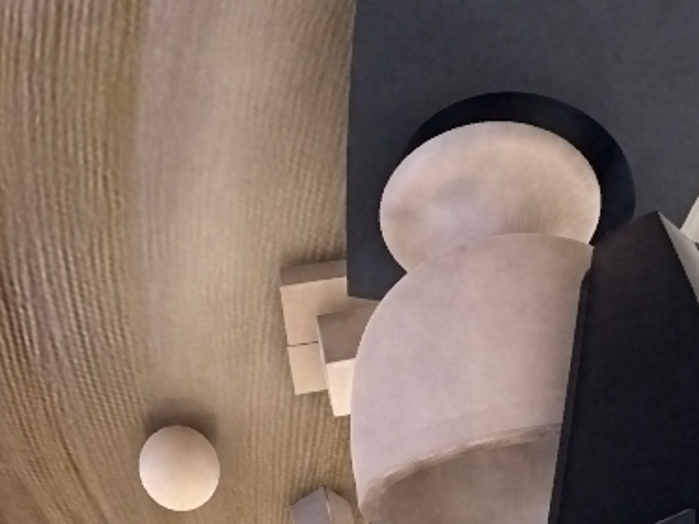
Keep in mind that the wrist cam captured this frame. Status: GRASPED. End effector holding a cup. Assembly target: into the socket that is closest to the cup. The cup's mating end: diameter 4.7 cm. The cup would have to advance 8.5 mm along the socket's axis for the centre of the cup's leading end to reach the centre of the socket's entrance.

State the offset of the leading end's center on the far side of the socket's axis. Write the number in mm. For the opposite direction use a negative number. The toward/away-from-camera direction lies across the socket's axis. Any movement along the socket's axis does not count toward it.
-3.6
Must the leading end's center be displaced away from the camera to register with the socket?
yes
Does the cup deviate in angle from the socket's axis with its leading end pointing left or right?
left
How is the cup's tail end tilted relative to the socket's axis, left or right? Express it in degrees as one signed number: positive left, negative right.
-11
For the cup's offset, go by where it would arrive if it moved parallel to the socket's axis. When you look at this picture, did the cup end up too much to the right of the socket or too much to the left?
left
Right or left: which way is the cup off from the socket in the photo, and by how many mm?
Left, 4.2 mm
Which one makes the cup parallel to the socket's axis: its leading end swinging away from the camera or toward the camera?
away
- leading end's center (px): (490, 212)
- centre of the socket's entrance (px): (512, 206)
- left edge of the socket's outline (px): (391, 195)
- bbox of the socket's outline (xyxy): [391, 91, 634, 294]
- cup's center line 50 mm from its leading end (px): (529, 452)
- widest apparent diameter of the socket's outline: 244 px
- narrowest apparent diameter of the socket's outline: 201 px
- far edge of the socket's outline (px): (500, 293)
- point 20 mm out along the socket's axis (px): (506, 265)
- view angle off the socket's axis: 33°
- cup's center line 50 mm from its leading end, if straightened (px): (460, 435)
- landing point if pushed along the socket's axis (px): (494, 189)
